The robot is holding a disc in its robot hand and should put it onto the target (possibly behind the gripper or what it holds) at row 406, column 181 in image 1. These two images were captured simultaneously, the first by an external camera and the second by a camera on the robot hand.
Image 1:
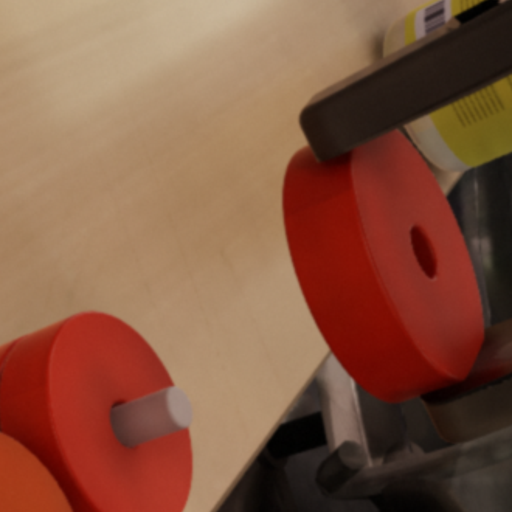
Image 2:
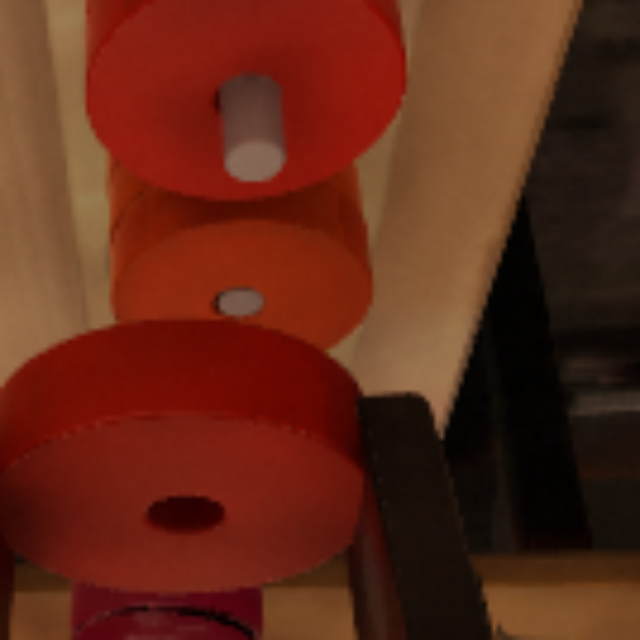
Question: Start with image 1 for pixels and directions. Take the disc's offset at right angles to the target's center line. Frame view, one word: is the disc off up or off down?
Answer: up
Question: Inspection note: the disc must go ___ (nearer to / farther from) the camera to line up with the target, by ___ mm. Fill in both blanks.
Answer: Farther from, 1.8 mm
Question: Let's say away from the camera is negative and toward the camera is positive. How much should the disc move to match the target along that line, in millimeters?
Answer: -1.8 mm
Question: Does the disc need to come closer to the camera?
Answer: No.
